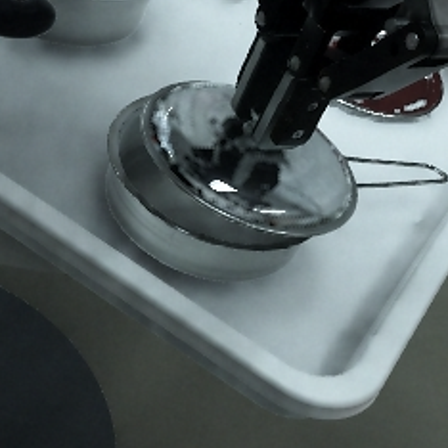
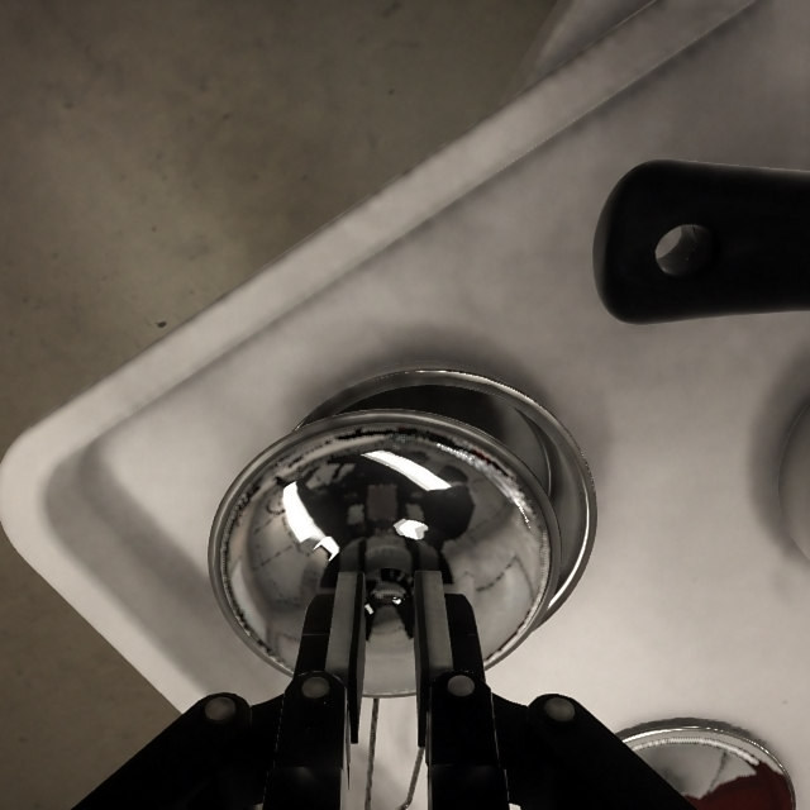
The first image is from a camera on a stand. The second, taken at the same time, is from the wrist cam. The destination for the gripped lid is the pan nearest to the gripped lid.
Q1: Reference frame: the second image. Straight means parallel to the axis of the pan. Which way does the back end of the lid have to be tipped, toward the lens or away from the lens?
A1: Toward the lens

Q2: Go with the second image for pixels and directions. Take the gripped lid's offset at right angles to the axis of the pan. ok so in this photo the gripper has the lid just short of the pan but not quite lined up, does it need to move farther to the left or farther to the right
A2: farther to the right
